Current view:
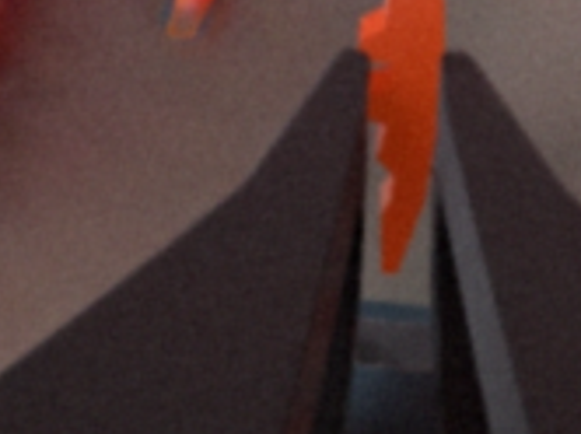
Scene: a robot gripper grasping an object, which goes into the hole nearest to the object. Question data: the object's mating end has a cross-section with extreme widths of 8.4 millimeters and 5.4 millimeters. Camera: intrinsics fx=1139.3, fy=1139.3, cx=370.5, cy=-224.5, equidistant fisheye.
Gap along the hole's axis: 12.6 mm

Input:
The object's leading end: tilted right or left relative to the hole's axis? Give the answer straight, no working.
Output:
Right
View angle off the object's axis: 53 degrees
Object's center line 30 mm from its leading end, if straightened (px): [429, 20]

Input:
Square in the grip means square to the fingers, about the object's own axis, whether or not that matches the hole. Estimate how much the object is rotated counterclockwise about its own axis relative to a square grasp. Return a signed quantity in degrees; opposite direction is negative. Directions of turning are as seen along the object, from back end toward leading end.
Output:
+1
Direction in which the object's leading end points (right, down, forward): [-0.05, 0.98, 0.22]

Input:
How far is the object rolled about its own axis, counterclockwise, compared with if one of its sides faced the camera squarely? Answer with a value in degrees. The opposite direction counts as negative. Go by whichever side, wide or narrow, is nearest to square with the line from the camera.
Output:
+2
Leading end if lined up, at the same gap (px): [419, 262]
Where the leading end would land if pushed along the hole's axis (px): [376, 342]
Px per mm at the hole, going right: 8.6
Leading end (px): [390, 259]
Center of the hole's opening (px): [403, 345]
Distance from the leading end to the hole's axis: 3.2 mm
